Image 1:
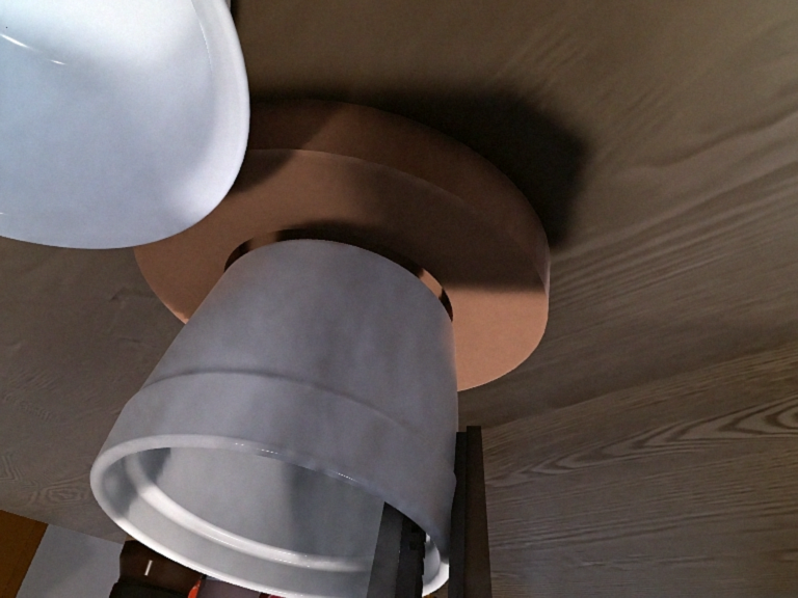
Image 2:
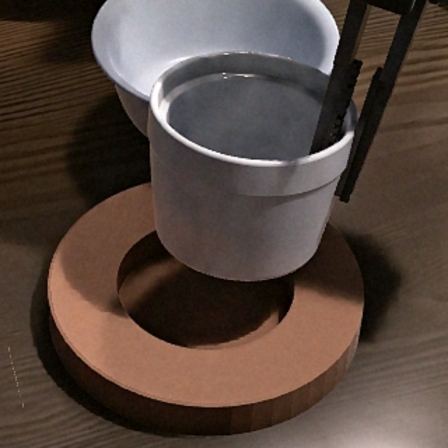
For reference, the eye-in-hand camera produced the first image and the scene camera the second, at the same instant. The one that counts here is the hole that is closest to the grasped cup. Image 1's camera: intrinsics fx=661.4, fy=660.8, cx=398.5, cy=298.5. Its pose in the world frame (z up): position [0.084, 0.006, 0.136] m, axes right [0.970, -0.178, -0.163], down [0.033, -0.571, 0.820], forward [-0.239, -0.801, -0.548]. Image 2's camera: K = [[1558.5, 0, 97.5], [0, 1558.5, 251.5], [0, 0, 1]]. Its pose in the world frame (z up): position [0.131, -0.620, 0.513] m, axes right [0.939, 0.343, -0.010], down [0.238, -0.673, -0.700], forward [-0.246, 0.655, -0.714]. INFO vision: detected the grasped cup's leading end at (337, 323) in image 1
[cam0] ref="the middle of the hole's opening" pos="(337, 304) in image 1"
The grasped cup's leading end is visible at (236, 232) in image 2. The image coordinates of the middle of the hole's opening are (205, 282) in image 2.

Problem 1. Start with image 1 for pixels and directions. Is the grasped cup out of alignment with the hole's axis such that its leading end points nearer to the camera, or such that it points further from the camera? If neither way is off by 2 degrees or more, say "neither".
Further
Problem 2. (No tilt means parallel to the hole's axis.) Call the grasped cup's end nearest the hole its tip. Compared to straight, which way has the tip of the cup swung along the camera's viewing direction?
Away from the camera
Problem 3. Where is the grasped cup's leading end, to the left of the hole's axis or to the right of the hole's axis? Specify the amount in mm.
Right, 1.2 mm
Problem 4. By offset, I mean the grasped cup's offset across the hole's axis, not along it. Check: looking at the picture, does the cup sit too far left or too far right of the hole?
Too far right
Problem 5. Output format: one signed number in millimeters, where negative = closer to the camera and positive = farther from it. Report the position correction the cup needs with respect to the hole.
18.5
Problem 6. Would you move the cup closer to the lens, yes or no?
No
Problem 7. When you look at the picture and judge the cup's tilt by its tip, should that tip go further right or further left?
The tip should go further left.
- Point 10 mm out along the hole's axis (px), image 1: (331, 329)
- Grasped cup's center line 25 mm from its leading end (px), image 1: (315, 393)
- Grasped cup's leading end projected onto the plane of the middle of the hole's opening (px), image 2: (234, 261)
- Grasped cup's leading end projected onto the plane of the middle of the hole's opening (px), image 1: (349, 275)
